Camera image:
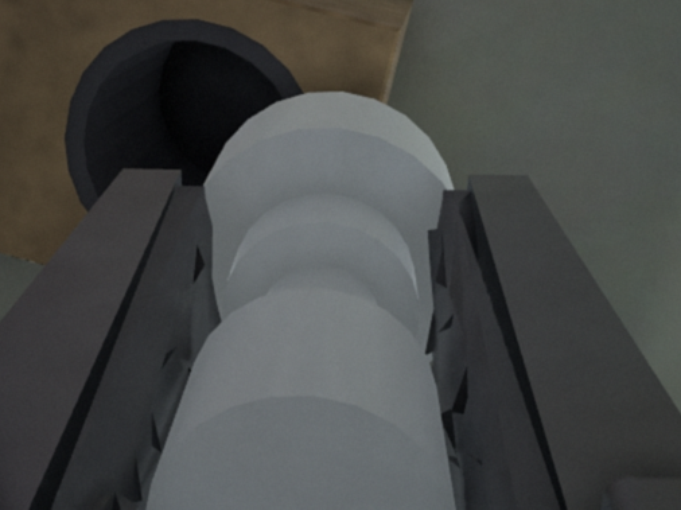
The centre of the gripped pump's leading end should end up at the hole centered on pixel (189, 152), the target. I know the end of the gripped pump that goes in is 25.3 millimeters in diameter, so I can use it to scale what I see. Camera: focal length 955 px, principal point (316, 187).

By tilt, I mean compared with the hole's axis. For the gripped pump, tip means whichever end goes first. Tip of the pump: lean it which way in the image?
Right
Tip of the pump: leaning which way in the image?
Left
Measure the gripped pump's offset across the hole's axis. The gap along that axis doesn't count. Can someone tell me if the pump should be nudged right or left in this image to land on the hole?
It should be nudged left.
